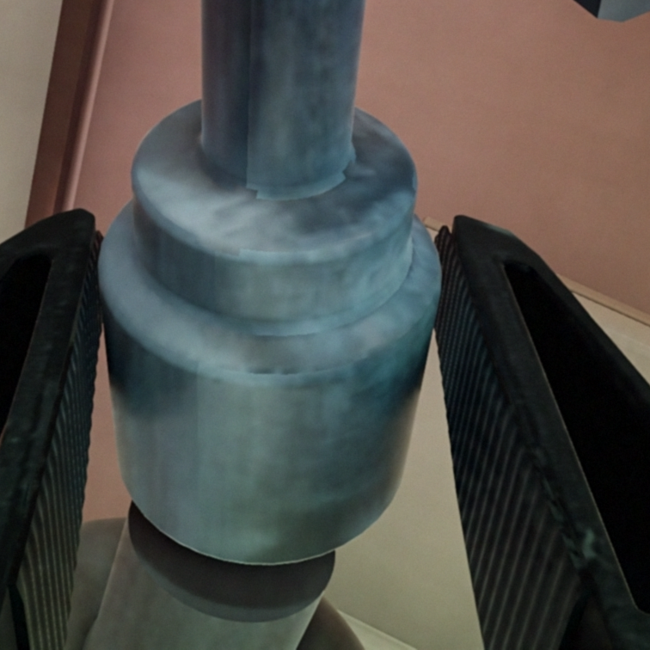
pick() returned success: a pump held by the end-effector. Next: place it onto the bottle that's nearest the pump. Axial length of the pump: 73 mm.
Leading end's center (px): (261, 444)
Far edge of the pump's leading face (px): (295, 346)
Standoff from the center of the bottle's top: 1.37 cm
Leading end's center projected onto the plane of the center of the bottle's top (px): (228, 529)
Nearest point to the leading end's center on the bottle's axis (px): (267, 445)

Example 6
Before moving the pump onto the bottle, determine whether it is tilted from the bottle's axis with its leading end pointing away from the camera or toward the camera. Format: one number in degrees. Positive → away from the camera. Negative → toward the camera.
+10

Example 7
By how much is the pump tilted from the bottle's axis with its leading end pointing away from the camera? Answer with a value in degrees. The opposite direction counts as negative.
+10

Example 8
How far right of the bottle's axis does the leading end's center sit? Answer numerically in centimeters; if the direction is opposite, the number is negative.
-0.06

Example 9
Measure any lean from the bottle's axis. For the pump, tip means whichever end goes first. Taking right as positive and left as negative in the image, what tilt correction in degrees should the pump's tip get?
-11°
